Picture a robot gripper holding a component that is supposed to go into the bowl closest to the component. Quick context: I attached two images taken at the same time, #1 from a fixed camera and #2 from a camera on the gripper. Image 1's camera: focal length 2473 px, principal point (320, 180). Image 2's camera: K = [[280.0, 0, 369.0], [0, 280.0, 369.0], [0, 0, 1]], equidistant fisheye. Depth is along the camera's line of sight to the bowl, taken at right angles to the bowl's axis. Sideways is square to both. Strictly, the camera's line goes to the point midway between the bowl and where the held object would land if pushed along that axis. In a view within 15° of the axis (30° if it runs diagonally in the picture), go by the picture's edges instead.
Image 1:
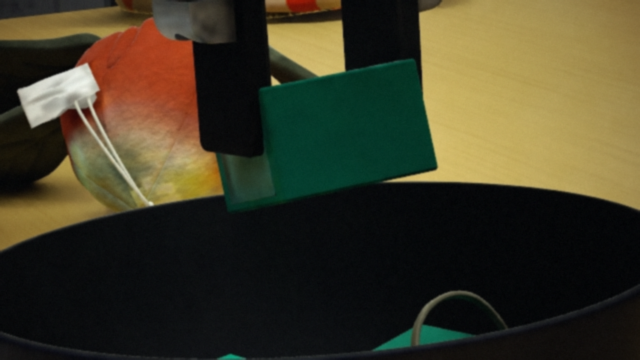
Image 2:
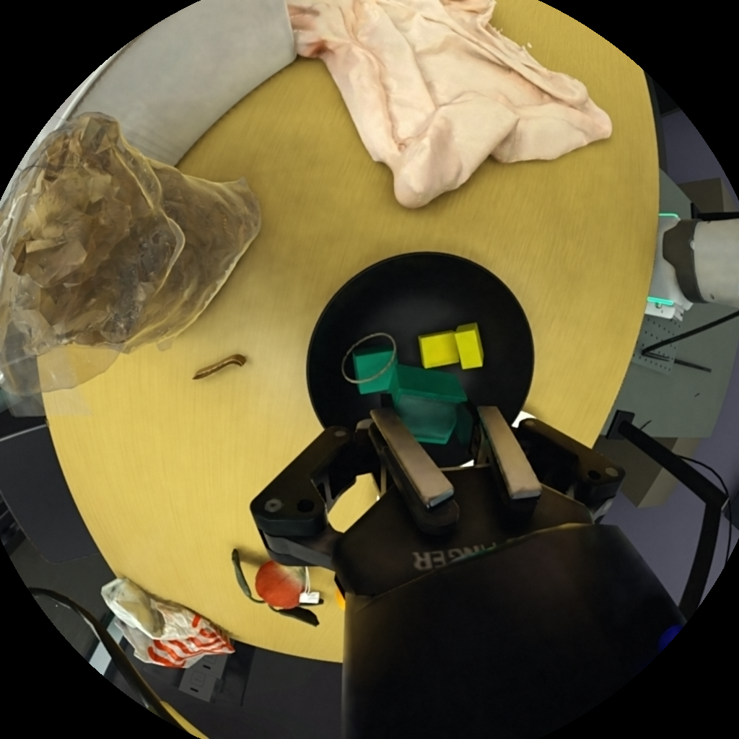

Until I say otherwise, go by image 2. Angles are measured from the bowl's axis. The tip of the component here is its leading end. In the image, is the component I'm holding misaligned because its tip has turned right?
Yes
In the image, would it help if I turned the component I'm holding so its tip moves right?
No
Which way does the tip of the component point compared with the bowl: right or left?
Right
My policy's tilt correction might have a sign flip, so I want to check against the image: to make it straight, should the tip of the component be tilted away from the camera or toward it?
The tip should be tilted away from the camera.
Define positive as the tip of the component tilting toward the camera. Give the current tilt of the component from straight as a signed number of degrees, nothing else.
12
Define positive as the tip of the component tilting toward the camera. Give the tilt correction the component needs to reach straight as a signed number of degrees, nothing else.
-12
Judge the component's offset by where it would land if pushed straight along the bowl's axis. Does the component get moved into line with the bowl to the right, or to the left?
right
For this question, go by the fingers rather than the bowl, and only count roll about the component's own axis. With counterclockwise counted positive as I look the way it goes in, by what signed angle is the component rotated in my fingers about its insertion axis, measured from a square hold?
-13°
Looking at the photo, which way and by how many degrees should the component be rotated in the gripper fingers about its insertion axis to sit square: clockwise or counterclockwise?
counterclockwise, 13°
